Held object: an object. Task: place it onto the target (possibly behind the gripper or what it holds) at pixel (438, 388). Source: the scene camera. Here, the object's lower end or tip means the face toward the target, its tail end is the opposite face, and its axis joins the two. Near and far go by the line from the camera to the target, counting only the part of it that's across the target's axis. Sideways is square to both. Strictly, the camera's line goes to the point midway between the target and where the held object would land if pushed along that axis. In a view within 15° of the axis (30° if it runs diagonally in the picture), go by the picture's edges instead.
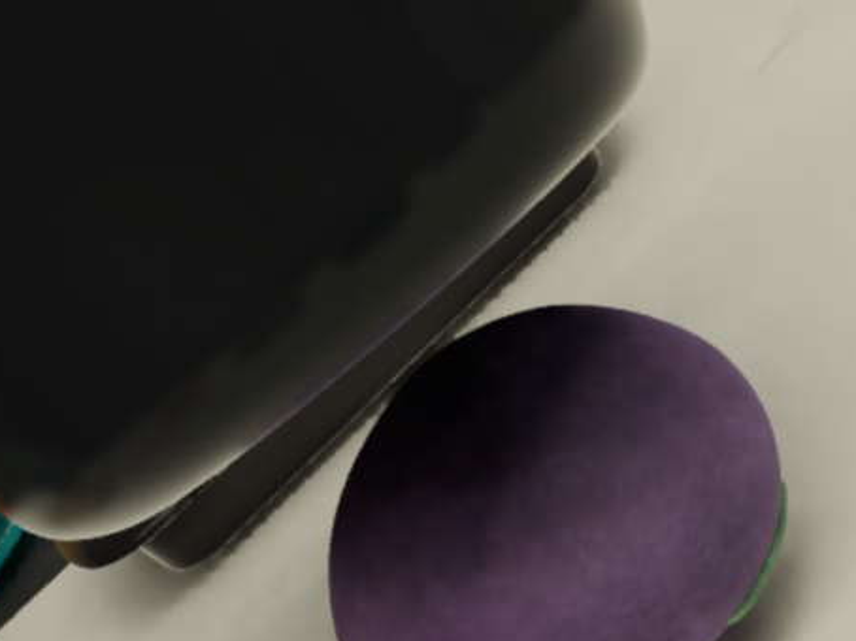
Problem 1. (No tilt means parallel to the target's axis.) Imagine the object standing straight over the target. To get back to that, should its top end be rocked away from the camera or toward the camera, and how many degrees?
Toward the camera, 16 degrees.
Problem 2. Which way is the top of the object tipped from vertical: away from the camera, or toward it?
away
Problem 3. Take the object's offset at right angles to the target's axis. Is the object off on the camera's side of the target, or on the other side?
the other side
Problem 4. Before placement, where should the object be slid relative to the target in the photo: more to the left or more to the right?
It should be slid more to the left.
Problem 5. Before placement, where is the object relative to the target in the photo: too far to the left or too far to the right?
It's too far to the right.
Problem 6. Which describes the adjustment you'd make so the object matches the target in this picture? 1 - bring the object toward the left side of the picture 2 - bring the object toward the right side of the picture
1
